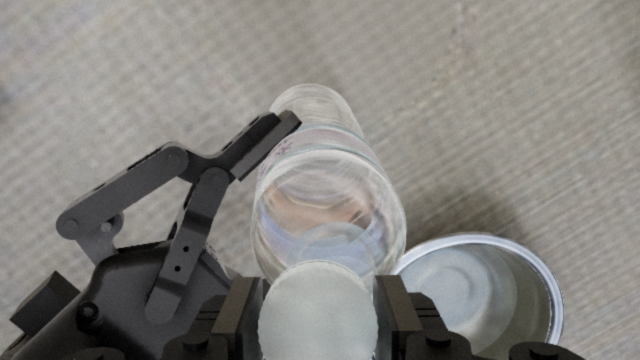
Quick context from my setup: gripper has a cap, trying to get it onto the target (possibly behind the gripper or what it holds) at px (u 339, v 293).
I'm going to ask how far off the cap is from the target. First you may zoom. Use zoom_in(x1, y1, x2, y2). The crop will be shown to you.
zoom_in(160, 120, 400, 360)
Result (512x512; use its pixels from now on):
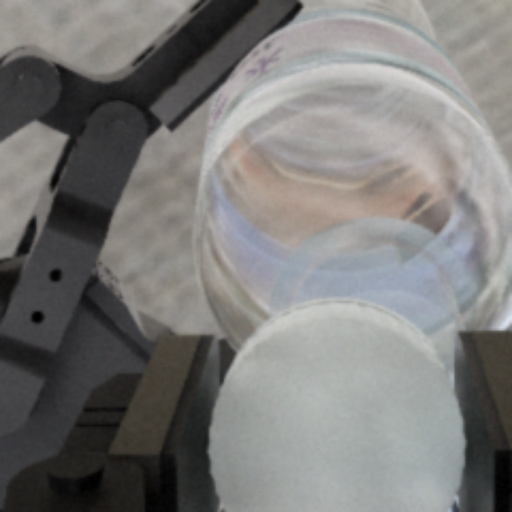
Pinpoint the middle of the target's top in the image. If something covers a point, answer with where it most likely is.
(383, 370)
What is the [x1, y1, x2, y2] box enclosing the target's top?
[292, 288, 472, 448]
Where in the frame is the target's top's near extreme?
(371, 288)
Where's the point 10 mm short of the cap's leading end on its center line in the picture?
(336, 436)
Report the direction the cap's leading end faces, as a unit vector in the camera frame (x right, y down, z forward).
[0.02, 0.02, 1.00]
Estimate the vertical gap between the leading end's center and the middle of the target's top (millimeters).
13.1 mm
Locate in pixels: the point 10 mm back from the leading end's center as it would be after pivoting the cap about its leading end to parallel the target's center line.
(342, 464)
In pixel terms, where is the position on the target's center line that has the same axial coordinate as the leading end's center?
(392, 422)
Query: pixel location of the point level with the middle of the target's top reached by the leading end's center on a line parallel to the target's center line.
(332, 367)
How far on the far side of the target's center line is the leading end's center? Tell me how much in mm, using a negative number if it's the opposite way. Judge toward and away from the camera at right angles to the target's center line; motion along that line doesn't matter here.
-1.7
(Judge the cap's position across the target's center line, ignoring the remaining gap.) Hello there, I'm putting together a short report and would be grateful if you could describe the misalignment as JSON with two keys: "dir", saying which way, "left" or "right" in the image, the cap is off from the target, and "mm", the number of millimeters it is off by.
{"dir": "left", "mm": 6.9}
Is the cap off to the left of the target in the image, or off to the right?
It's off to the left.
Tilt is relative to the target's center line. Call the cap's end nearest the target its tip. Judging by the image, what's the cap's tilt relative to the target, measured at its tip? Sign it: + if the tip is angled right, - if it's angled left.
2°
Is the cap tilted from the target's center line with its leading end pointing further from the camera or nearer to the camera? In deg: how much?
further, 20 deg
